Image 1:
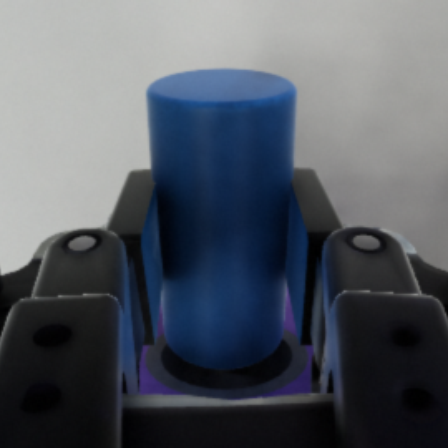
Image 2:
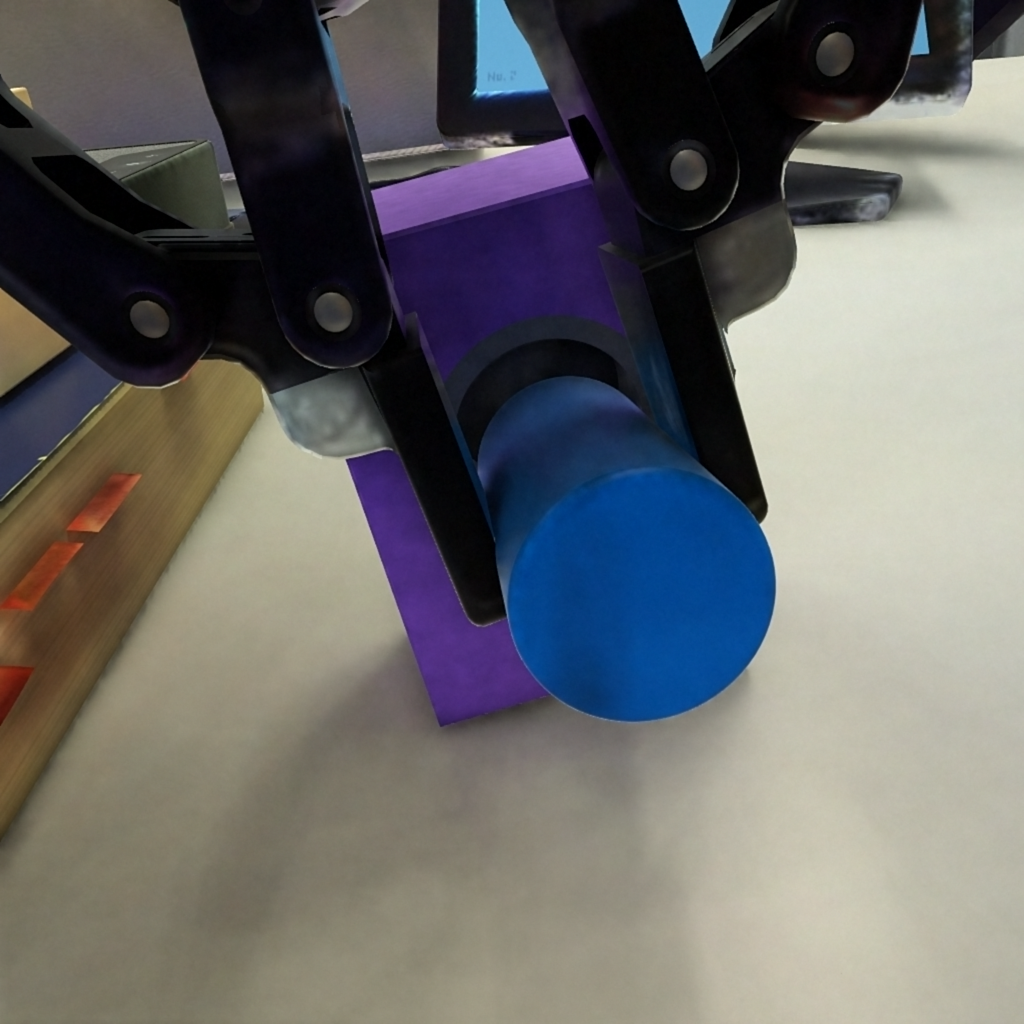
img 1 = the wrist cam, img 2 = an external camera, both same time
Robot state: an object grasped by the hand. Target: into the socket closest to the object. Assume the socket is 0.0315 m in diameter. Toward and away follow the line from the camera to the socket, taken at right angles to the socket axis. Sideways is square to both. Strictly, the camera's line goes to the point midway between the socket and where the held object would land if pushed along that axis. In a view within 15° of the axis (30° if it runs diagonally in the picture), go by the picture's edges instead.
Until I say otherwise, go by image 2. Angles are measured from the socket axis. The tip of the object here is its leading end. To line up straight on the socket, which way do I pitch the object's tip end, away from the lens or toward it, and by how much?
Toward the lens, 12°
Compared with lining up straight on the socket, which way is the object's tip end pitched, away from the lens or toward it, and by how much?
Away from the lens, 12°
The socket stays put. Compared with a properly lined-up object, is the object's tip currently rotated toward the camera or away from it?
The tip is rotated 12° away from the camera.
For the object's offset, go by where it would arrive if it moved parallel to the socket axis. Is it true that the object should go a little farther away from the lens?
No
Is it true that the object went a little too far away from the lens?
Yes
